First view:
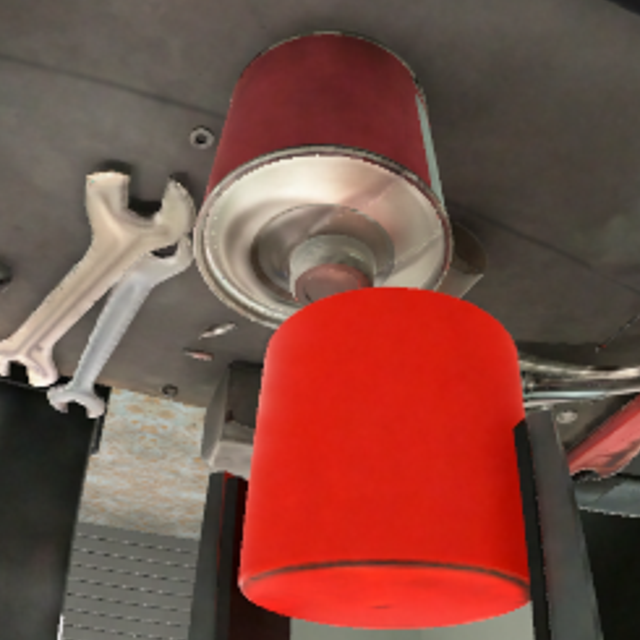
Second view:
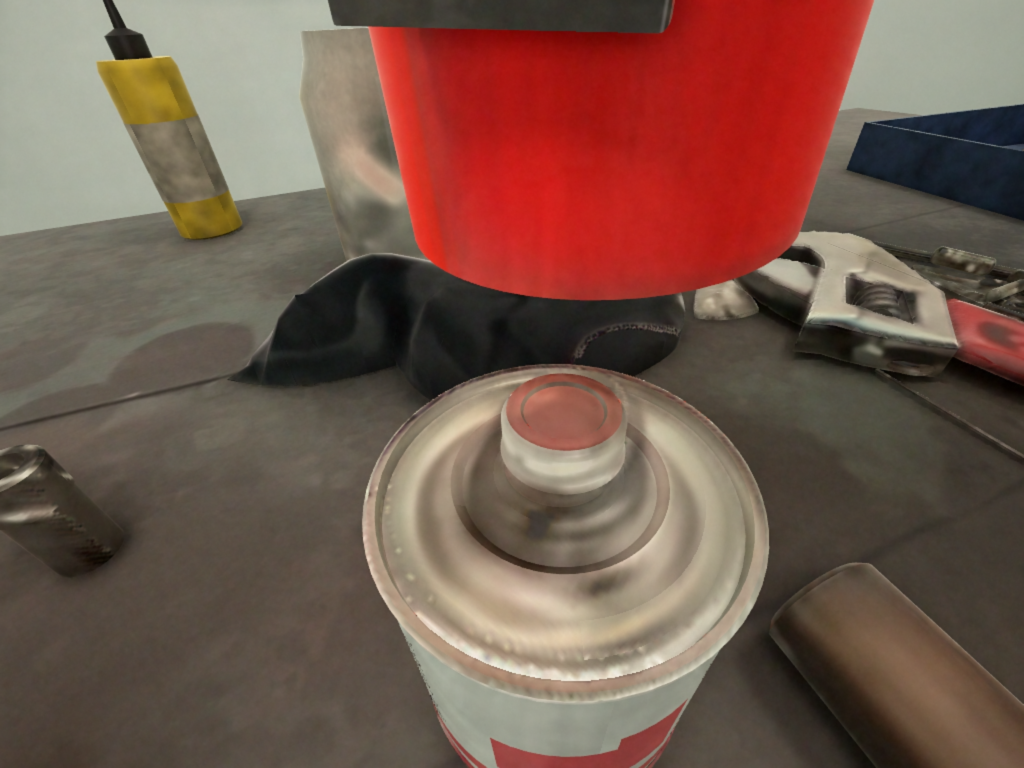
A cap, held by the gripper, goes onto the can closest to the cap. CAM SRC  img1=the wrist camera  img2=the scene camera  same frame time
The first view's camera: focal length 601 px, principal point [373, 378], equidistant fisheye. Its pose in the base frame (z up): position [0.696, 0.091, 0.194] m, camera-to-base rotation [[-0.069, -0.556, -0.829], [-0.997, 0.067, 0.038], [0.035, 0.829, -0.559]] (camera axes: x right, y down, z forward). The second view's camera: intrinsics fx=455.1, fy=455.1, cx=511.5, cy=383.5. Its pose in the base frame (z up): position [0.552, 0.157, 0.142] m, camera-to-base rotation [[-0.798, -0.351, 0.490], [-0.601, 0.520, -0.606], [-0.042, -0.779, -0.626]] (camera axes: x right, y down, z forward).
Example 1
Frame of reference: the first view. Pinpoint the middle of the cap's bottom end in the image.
[391, 373]

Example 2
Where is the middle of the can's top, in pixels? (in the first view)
[332, 290]

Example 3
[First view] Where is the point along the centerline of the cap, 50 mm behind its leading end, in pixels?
[389, 597]

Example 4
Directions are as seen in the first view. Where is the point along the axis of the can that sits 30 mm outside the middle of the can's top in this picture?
[331, 387]

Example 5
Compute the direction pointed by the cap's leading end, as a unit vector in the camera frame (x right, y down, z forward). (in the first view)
[0.02, -0.82, 0.57]

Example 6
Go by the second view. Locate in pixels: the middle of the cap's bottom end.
[595, 205]

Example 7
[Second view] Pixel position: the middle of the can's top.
[563, 408]

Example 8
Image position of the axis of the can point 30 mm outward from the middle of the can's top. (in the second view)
[569, 239]

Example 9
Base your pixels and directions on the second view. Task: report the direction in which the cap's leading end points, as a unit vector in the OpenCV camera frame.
[0.09, 0.75, 0.65]

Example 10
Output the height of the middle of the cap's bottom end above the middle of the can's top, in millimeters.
29.9 mm

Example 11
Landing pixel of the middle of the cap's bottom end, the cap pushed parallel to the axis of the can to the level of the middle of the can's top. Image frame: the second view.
[584, 361]

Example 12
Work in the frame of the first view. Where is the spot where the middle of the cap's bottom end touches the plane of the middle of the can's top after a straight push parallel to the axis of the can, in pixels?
[385, 276]

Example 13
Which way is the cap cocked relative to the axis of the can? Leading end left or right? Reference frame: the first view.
right

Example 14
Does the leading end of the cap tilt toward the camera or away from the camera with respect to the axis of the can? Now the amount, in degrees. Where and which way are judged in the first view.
0 degrees

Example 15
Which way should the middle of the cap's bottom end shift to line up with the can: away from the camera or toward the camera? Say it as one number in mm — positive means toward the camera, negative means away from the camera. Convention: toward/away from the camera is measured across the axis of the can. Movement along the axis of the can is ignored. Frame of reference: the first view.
-4.8

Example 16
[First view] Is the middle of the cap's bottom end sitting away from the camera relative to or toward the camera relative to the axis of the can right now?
toward

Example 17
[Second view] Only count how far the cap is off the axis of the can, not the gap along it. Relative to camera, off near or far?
Far

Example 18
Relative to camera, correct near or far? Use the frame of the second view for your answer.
Near
